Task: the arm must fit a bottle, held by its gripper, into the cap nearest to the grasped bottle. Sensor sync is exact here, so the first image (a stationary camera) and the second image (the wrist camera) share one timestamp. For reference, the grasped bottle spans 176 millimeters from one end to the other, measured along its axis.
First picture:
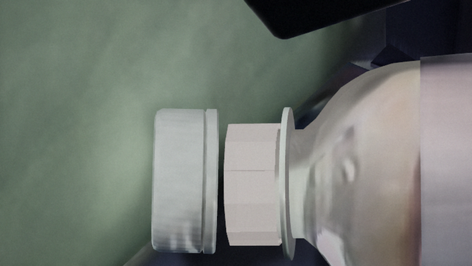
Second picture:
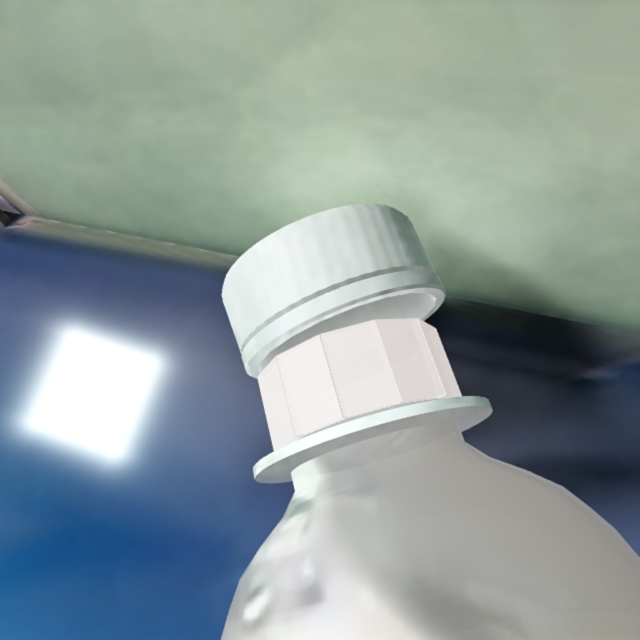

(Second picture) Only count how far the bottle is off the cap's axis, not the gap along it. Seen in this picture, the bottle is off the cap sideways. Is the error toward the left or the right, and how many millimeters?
Toward the left, 2 mm
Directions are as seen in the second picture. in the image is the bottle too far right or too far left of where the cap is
too far left
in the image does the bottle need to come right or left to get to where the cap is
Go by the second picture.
right
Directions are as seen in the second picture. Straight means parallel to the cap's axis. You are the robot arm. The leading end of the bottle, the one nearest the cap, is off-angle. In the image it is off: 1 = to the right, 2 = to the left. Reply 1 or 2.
1
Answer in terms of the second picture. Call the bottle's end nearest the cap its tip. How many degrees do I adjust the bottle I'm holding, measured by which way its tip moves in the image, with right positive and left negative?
-5°
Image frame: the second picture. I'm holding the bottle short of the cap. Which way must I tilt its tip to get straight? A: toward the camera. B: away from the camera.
A
